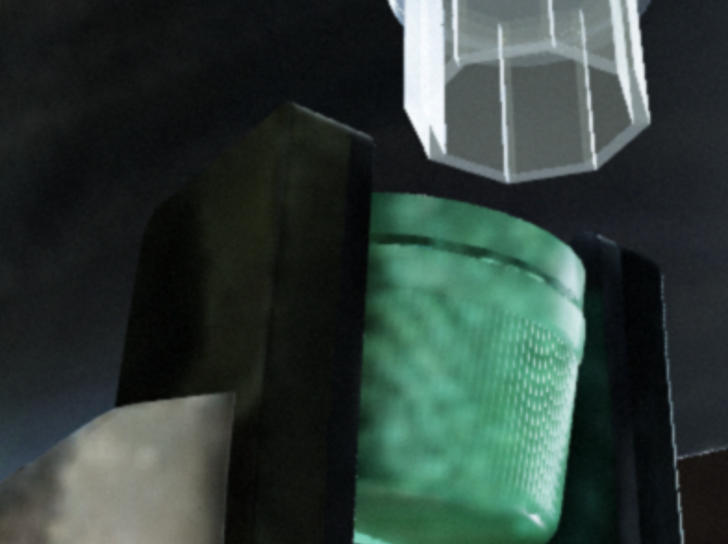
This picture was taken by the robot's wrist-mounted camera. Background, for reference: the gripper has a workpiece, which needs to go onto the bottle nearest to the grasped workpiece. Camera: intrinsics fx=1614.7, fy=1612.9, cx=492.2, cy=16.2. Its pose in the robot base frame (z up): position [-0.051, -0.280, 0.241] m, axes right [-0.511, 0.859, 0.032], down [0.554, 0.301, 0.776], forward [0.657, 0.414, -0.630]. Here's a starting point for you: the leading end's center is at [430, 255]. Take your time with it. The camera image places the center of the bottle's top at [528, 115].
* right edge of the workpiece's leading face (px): [585, 274]
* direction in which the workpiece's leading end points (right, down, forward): [0.13, -0.86, 0.48]
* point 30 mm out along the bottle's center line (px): [547, 454]
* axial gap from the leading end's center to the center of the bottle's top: 11.6 mm
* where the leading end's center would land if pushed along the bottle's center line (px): [429, 136]
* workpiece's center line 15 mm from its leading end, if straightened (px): [432, 429]

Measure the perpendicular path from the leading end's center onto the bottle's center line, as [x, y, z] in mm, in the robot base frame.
[-6.5, 5.8, 0.0]

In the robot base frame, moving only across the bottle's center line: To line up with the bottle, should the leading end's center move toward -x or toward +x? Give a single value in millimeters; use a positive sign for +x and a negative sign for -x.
-6.5

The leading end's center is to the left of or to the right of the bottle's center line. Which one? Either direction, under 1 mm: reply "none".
left

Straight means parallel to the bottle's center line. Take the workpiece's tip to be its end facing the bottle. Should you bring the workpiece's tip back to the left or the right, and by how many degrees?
The left, 9°

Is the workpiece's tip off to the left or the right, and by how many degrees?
The right, 9°

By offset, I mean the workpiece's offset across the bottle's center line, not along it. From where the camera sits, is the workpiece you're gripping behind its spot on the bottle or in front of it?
Behind

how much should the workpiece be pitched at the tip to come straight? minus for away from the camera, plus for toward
-10°

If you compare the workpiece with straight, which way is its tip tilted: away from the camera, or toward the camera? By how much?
Toward the camera, 10 degrees

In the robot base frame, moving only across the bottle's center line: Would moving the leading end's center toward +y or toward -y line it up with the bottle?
+y

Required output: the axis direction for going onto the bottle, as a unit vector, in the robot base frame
[0.00, 0.00, -1.00]
